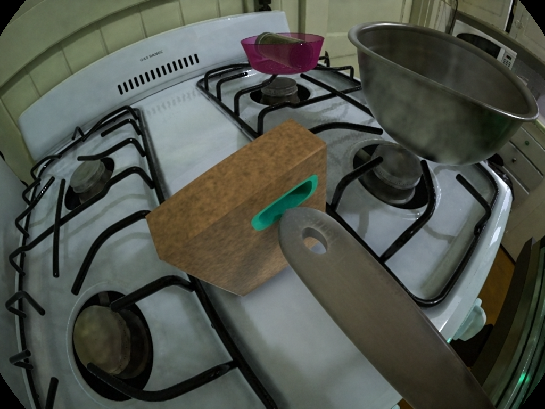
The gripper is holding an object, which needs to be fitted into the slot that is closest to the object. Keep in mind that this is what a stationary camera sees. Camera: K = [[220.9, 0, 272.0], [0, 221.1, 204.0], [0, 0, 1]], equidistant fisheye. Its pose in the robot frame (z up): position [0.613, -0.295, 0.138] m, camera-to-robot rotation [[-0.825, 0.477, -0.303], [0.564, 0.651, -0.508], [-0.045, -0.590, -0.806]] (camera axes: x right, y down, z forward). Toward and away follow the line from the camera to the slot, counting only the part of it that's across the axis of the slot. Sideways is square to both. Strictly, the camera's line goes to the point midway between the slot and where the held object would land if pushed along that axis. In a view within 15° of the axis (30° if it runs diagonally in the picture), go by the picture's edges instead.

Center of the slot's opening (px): (286, 203)
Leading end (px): (287, 214)
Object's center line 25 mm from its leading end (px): (330, 262)
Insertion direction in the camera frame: [-0.56, -0.65, 0.51]
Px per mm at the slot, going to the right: 2.7
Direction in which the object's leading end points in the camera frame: [-0.56, -0.64, 0.53]
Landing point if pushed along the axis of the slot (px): (285, 212)
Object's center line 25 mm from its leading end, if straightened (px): (330, 262)

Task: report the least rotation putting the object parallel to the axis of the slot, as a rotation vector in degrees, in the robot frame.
[-1, 0, 0]

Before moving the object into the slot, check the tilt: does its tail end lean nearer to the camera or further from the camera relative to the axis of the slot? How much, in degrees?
1° nearer

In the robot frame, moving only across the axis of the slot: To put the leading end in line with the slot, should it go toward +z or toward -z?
+z

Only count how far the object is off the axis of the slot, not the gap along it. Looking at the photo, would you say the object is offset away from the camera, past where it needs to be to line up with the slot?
Yes

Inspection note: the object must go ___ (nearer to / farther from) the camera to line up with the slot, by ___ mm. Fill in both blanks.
Nearer to, 4.4 mm

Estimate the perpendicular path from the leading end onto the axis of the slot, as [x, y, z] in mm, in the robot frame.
[-0.6, 0.0, 5.0]

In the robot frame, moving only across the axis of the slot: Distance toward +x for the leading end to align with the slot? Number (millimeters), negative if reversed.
-0.6
